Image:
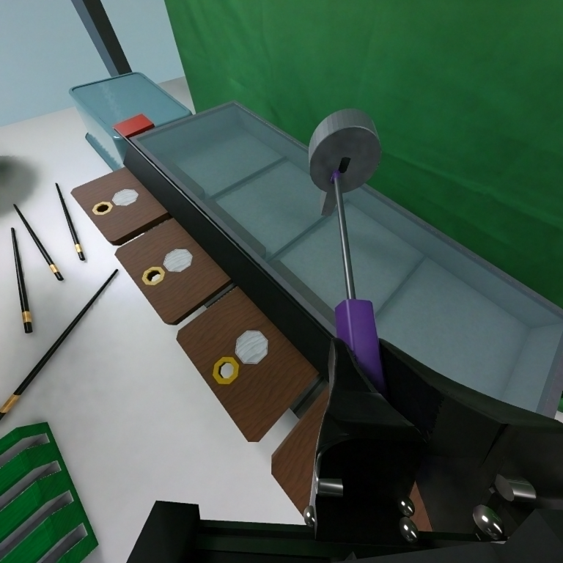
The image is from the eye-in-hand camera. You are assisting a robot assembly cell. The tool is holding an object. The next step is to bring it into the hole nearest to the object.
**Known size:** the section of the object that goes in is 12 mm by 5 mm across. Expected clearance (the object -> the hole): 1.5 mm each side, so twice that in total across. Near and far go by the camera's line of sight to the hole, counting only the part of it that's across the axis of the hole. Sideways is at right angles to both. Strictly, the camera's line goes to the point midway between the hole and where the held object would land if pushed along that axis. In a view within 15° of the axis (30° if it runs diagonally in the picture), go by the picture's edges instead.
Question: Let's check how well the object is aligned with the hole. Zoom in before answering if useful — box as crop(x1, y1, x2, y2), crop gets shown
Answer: crop(290, 120, 390, 220)
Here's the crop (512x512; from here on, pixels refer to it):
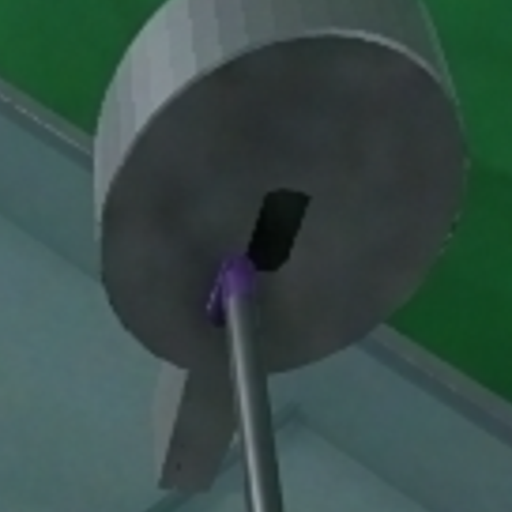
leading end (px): (228, 283)
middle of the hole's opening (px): (275, 232)
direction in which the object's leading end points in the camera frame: [0.04, -0.90, 0.44]
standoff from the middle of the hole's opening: 6.3 mm
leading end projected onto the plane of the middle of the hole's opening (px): (225, 260)

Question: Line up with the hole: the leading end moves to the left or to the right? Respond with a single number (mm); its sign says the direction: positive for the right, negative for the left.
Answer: 9.0

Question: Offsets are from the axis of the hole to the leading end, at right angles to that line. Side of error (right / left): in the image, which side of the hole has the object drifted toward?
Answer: Left

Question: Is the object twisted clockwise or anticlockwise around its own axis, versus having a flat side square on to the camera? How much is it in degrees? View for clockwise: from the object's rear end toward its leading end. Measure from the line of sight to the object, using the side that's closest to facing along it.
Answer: 26° clockwise

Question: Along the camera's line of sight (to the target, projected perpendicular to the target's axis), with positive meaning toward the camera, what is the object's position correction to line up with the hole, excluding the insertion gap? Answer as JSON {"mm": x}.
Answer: {"mm": 2.4}
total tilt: 0°
